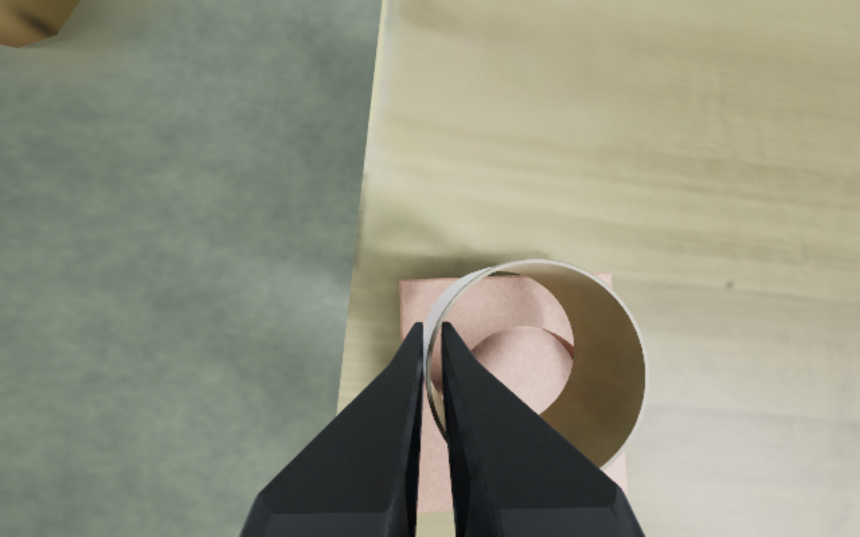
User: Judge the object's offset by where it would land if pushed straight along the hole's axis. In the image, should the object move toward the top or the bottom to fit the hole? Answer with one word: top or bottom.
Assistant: bottom
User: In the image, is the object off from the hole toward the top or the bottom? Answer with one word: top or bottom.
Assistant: top
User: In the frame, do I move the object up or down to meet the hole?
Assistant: down
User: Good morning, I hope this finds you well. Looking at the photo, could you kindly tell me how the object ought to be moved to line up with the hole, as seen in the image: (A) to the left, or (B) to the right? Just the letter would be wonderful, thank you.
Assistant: B
